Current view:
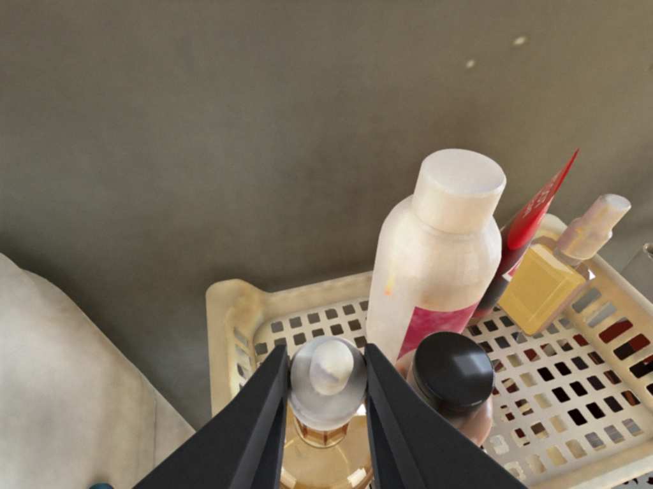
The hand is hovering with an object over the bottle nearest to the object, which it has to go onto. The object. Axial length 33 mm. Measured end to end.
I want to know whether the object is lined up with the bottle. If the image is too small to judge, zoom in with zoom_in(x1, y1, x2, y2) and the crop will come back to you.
zoom_in(230, 289, 430, 489)
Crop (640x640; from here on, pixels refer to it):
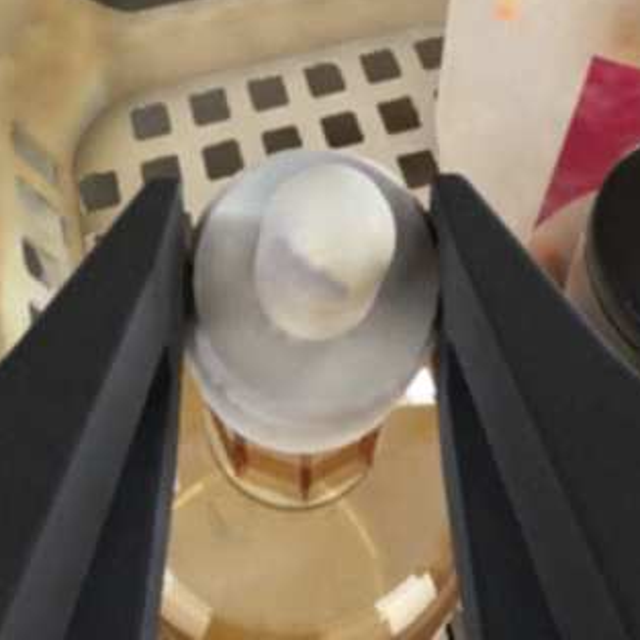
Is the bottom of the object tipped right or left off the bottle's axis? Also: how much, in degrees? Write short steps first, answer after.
Bottom at (303, 317)
30 mm back along its center line: (305, 245)
If it were straight, that would be at (304, 177)
The difference has a component of 0.7 px right
At about 12.49 px/mm, that's 0.7 / 12.49 = 0.1 mm
Its top leans asin(0.1 / 30) = 0° that way
Answer: 0 deg
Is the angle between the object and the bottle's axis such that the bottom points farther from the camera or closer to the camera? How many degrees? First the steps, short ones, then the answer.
If it were straight, the object would be seen about 21° from end-on
It's seen about 10° from end-on
Its top leans 21 - 10 = 11° closer to the camera, so its bottom points farther from the camera
Answer: farther, 11 deg
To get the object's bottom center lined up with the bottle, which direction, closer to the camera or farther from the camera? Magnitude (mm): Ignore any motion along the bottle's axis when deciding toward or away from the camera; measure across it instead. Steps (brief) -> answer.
Bottom at (303, 317), bottle at (298, 359)
Gap along the axis ≈ 3.2 mm
Pushed straight on, it lands at (303, 328)
Its miss has a component of 31.0 px farther from the camera
Scale that way ≈ 10.03 px/mm
Offset = 31.0 / 10.03 = 3.1 mm
Answer: closer, 3.1 mm
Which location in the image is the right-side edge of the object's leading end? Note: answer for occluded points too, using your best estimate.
(423, 317)
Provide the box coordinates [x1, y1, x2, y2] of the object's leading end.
[182, 196, 422, 453]
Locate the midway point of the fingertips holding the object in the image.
(306, 223)
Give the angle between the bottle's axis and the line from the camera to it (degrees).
19 deg
